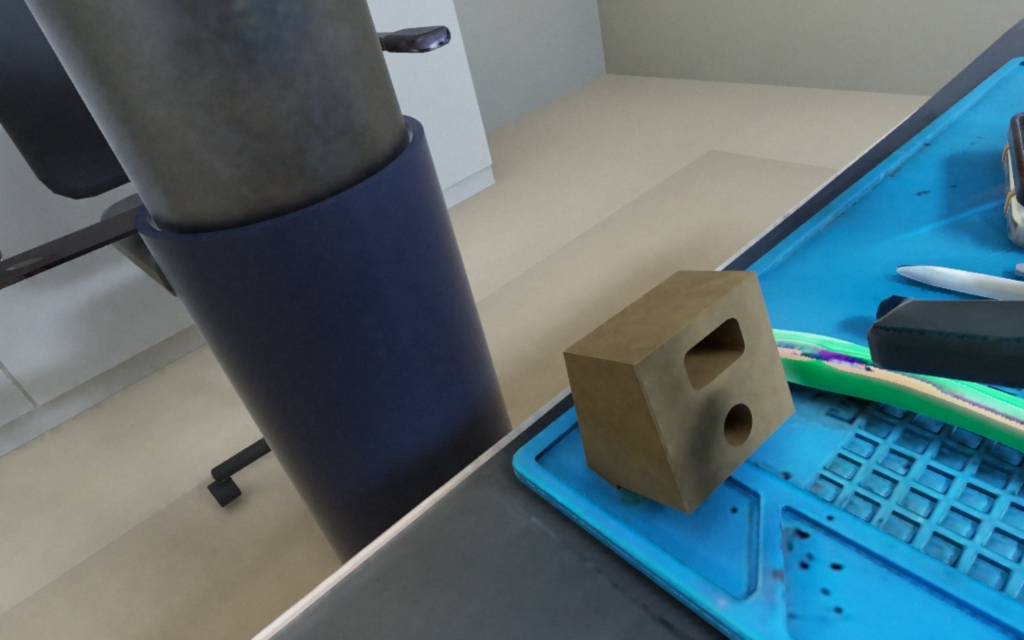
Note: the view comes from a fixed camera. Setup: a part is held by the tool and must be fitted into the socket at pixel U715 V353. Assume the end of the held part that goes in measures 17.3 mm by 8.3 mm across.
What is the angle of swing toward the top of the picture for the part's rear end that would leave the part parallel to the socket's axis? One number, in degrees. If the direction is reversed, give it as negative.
-3
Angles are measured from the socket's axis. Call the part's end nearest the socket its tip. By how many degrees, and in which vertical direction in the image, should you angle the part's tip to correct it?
3° up
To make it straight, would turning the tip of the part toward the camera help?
No
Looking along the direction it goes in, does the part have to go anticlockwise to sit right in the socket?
Yes
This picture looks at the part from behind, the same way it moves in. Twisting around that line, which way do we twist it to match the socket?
Counterclockwise.
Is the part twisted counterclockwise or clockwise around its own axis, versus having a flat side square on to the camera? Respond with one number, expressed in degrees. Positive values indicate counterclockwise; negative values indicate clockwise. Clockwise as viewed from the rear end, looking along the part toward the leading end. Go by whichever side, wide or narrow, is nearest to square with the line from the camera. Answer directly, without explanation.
26
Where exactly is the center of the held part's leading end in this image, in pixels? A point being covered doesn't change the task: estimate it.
x=876, y=337
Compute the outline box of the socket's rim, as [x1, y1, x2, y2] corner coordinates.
[684, 317, 744, 390]
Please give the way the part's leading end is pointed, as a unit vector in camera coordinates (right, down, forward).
[-0.64, -0.02, 0.76]
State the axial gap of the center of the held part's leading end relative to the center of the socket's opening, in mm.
33 mm
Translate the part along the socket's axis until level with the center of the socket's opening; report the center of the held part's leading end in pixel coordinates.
x=720, y=323
